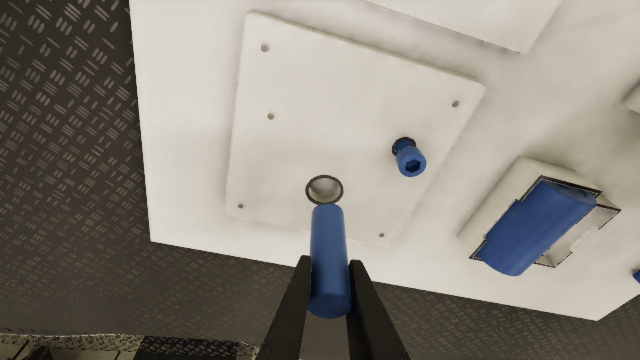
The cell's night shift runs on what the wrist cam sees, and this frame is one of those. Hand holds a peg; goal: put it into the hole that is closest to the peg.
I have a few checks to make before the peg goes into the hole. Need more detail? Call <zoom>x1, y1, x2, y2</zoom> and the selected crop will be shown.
<zoom>210, 120, 430, 340</zoom>
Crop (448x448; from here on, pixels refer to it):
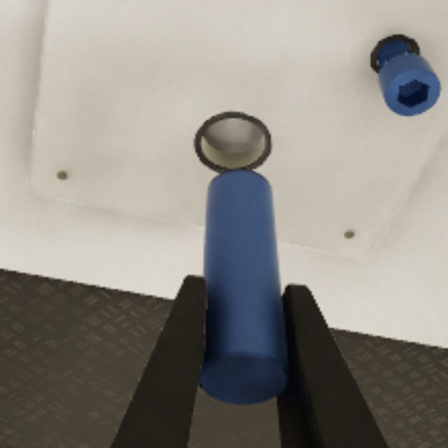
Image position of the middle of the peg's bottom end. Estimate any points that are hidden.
(239, 192)
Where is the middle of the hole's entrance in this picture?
(233, 145)
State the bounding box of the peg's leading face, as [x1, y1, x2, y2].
[206, 167, 272, 216]
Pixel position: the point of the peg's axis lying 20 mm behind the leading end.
(240, 255)
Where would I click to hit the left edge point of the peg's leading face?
(206, 193)
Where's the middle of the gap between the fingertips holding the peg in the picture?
(237, 291)
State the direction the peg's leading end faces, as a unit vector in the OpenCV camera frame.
[0.01, -0.57, 0.82]
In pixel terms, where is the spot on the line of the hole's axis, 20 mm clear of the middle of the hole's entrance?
(234, 192)
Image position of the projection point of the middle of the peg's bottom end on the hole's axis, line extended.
(234, 204)
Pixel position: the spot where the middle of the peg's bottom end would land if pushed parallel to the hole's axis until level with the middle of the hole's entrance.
(237, 134)
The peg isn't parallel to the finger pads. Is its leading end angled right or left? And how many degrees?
1 deg right
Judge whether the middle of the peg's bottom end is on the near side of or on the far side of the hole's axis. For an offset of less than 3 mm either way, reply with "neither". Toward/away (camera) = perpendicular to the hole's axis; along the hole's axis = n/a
Near side
